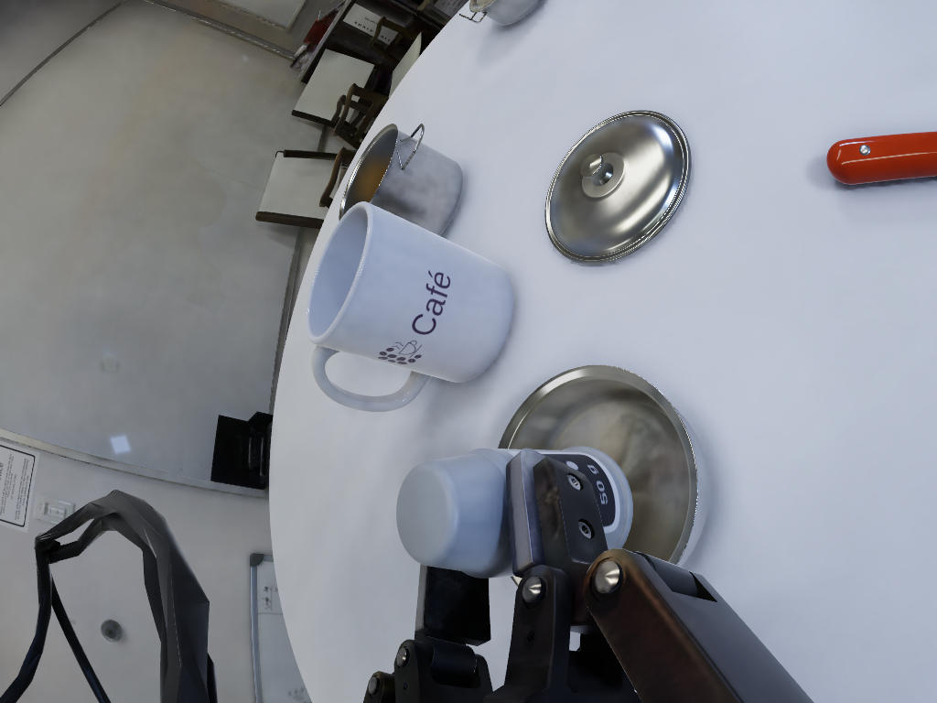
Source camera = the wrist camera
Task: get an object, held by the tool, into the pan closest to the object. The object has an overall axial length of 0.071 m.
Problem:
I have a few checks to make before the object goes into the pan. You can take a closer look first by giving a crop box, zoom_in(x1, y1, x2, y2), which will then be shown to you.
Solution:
zoom_in(320, 163, 860, 703)
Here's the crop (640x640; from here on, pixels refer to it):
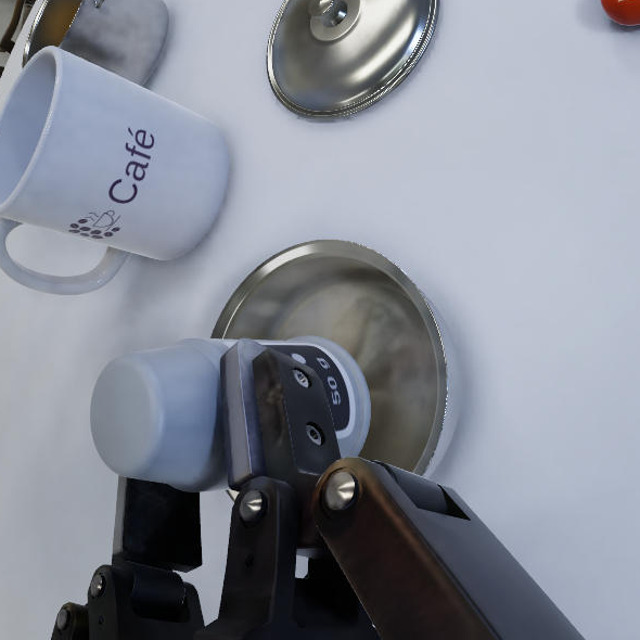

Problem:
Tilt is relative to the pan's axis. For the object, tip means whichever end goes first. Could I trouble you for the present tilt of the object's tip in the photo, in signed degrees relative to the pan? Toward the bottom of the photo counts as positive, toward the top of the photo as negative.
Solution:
-2°

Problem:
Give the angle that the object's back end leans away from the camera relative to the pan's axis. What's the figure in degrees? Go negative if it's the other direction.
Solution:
0

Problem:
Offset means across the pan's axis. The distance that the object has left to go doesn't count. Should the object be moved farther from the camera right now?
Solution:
Yes

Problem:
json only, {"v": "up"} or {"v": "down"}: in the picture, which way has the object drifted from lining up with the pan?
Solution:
{"v": "down"}
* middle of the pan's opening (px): [303, 389]
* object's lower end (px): [309, 410]
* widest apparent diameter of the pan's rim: 294 px
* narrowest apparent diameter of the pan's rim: 238 px
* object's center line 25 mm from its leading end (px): [255, 413]
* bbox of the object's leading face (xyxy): [254, 337, 373, 482]
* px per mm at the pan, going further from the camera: 2.5
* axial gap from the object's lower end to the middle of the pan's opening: 3 mm
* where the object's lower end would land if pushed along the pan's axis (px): [314, 410]
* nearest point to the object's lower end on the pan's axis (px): [298, 389]
